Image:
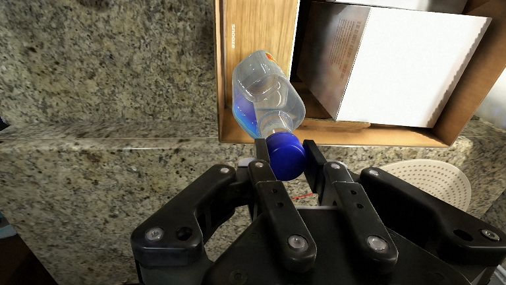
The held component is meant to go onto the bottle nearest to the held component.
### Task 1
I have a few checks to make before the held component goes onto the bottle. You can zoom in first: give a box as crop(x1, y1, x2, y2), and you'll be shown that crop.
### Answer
crop(240, 100, 340, 200)
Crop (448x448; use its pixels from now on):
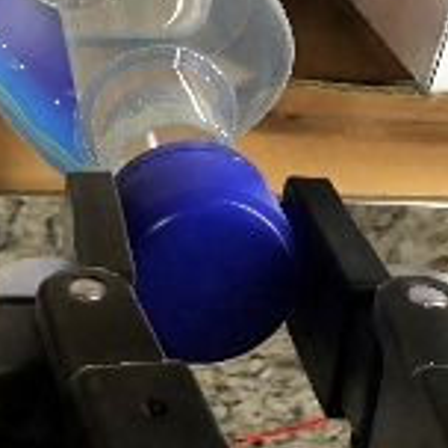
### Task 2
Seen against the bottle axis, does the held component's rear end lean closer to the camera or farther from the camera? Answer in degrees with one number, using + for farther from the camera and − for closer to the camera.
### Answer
-9
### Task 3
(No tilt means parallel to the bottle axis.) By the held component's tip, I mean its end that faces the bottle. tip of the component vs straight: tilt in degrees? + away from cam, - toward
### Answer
+9°
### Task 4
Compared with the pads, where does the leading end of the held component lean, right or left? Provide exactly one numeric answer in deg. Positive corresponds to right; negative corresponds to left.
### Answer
0
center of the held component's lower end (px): [185, 224]
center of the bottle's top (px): [173, 178]
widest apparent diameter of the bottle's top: 140 px
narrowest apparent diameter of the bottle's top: 116 px
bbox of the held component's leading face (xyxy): [95, 139, 274, 302]
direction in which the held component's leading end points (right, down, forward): [-0.04, -0.40, 0.91]
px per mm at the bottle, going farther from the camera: 4.6
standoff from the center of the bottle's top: 14.3 mm
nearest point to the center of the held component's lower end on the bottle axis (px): [187, 223]
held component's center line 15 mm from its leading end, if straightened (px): [202, 278]
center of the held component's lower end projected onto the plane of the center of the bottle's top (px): [170, 178]
